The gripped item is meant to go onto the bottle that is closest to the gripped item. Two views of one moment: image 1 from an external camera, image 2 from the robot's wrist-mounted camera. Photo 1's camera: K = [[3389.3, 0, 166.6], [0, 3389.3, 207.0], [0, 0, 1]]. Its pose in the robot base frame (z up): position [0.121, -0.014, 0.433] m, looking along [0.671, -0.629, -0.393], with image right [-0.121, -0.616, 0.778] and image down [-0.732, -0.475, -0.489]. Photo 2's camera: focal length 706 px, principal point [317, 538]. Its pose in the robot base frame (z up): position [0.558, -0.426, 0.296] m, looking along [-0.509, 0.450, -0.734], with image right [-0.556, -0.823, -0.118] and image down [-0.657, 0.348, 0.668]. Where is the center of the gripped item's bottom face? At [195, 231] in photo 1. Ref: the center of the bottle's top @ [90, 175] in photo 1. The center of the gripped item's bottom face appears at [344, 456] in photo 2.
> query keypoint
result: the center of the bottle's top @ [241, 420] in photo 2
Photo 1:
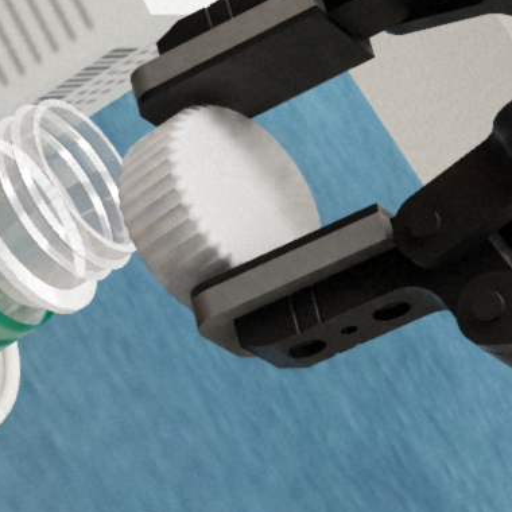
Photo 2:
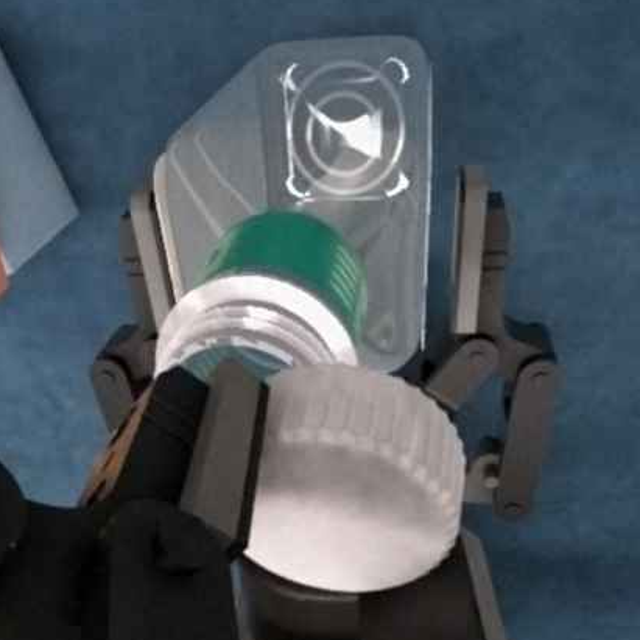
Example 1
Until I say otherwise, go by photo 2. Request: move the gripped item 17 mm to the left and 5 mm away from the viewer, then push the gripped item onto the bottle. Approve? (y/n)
No. Swing the gripped item's rear end 11 degrees toward the viewer, pivoting on its leading end. Then make that move, and slide it straight on.
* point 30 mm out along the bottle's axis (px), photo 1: [227, 87]
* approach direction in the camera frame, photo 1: [-0.78, 0.49, 0.39]
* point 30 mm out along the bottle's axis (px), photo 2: [198, 539]
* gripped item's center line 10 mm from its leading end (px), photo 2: [333, 505]
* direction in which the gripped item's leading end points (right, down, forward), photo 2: [0.18, -0.79, 0.59]
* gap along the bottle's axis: 9 mm
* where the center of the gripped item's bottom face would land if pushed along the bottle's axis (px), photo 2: [349, 422]
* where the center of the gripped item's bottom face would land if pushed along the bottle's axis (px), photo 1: [152, 257]

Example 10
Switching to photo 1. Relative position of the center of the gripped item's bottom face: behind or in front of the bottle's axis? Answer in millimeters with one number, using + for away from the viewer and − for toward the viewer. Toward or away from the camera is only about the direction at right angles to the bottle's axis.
+4

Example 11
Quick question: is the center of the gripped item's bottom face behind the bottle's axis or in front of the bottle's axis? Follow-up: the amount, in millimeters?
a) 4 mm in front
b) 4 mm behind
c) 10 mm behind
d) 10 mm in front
b
